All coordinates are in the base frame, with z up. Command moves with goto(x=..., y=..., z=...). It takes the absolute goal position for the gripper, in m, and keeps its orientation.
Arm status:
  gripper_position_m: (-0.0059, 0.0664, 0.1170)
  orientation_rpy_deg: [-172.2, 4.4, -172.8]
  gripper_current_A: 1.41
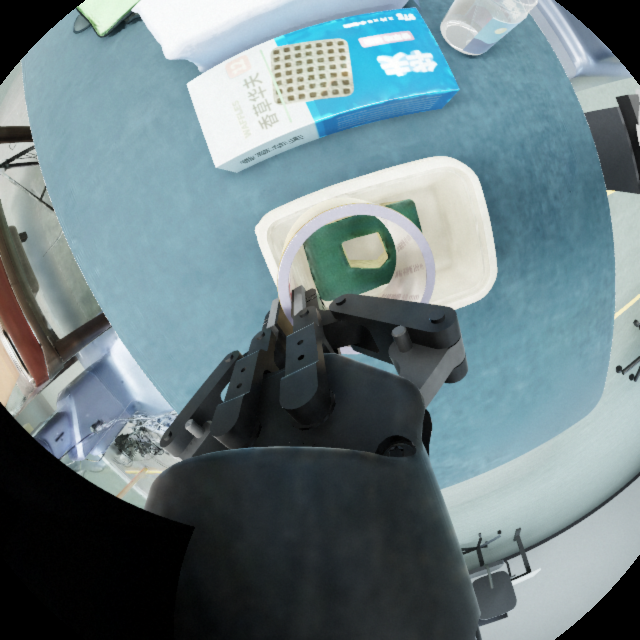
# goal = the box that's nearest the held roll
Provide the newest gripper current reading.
1.41 A
